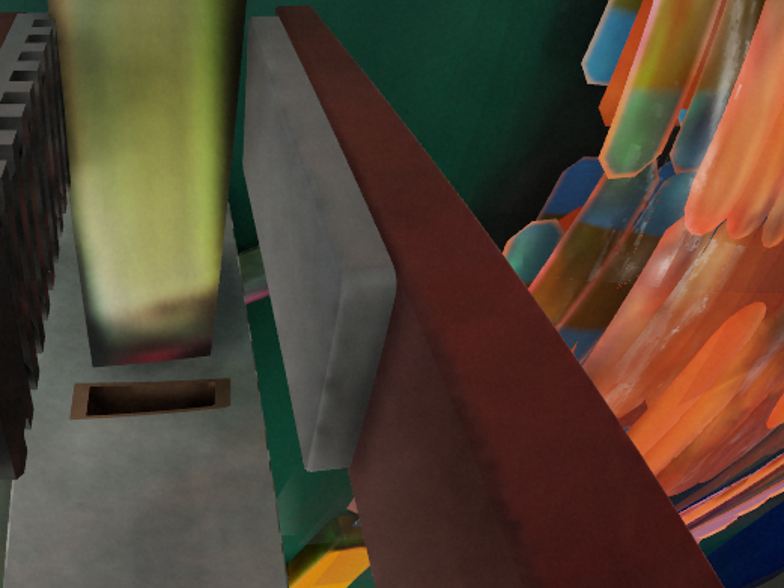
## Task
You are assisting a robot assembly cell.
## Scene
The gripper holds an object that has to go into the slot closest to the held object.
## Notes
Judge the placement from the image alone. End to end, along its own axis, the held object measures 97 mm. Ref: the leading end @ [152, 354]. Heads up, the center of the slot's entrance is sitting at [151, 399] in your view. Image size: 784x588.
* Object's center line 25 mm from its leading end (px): [149, 246]
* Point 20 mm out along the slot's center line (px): [149, 323]
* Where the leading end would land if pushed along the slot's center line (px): [153, 371]

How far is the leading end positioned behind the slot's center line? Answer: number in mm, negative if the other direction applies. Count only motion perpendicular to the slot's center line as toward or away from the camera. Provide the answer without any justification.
5.3

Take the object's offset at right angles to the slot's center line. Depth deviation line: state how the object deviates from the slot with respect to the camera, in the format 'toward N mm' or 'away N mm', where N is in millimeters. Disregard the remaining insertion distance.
away 5.3 mm

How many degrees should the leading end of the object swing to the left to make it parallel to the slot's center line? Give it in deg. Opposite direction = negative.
0.1

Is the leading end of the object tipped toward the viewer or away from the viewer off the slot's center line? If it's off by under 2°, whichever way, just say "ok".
ok
